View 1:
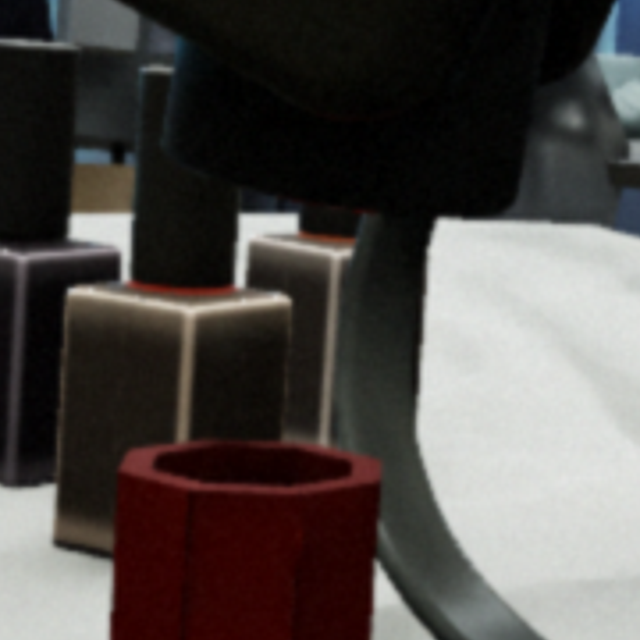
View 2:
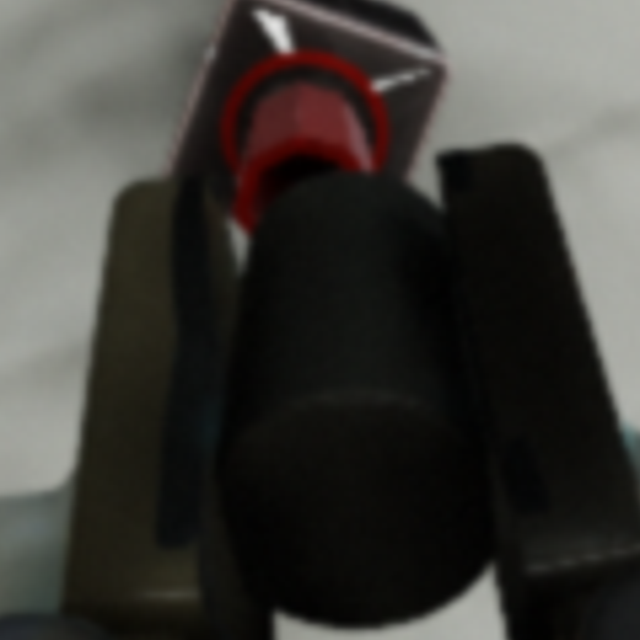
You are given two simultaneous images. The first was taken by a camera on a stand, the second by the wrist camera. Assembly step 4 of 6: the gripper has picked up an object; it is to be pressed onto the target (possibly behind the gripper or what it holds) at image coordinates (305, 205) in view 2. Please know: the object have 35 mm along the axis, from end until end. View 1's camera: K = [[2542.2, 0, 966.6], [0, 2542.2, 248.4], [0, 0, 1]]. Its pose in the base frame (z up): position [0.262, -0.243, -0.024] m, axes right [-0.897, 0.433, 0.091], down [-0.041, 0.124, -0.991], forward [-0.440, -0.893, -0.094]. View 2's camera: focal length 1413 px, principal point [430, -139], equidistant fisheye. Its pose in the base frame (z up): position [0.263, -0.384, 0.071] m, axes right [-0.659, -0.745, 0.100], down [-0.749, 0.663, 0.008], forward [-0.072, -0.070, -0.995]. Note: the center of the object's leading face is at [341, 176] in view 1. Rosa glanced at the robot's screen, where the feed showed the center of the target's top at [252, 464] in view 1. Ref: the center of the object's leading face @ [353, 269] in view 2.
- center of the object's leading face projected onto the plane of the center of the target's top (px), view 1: [322, 458]
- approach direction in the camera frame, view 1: [-0.09, 0.99, 0.09]
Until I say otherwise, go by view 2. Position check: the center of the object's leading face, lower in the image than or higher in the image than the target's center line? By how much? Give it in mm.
lower, 2 mm
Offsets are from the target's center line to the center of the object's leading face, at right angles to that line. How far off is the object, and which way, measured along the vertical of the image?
2 mm toward the bottom
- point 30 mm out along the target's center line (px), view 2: [311, 316]
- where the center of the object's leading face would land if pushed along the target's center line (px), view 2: [345, 223]
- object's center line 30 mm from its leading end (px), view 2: [356, 475]
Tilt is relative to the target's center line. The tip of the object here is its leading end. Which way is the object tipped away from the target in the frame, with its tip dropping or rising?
rising
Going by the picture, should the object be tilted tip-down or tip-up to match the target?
tip-down
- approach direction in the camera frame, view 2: [-0.10, -0.01, 0.99]
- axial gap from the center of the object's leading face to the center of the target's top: 14 mm
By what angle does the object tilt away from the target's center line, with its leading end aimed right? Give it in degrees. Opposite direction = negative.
3
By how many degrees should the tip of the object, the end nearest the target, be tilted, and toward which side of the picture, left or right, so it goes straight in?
3° to the left
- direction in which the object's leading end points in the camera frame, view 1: [-0.20, 0.96, 0.17]
